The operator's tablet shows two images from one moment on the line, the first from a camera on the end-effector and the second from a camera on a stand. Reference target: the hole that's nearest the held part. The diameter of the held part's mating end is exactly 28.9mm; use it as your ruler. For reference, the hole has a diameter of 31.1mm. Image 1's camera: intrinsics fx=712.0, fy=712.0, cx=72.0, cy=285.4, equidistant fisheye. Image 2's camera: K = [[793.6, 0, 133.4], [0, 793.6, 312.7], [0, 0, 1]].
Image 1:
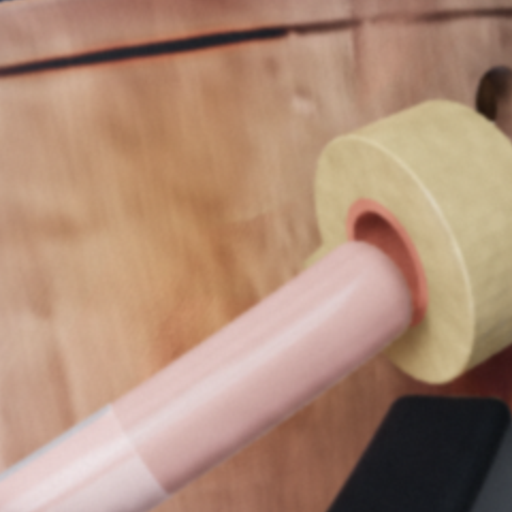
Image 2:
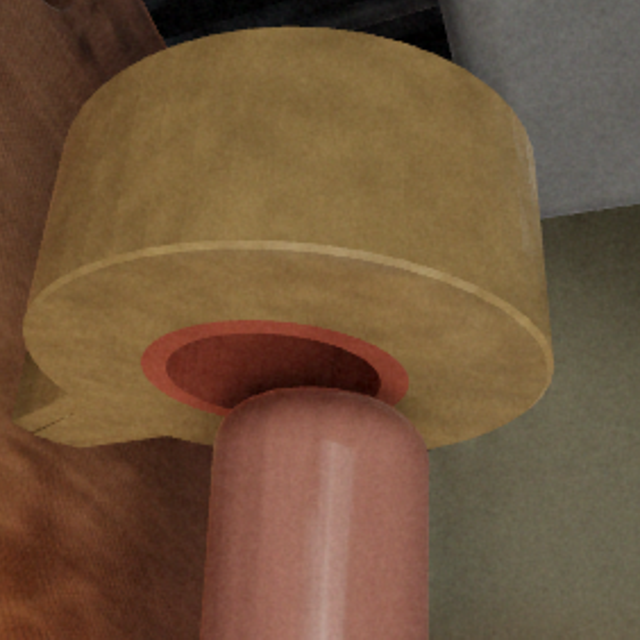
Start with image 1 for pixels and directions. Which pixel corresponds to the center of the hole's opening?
(385, 263)
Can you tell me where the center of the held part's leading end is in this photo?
(394, 272)
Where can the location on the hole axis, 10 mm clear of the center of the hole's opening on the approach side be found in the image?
(356, 277)
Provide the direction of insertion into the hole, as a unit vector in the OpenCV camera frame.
[0.92, -0.40, 0.07]
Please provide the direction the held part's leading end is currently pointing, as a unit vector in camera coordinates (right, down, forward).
[0.82, -0.56, -0.06]
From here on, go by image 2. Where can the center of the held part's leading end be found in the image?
(320, 390)
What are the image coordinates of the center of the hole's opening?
(270, 379)
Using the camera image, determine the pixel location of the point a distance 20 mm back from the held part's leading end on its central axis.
(314, 536)
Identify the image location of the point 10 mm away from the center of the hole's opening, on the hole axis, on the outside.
(265, 444)
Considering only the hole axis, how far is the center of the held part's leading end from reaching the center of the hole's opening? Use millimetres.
2.2 mm
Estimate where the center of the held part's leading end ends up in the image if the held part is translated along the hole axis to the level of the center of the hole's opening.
(321, 376)
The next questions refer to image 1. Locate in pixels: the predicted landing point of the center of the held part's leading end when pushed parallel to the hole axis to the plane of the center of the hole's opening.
(400, 268)
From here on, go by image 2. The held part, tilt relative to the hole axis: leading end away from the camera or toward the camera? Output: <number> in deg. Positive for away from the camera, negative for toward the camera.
-13
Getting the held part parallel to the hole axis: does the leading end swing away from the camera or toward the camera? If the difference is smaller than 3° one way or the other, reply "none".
away
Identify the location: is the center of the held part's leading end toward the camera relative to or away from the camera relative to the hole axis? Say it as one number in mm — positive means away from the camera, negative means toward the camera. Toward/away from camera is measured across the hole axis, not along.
-2.7
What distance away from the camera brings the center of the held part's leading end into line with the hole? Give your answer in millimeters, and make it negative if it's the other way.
+2.7
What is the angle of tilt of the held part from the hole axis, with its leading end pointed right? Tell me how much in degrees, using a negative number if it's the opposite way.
-1
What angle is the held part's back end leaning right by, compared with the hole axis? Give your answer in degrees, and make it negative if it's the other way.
+1
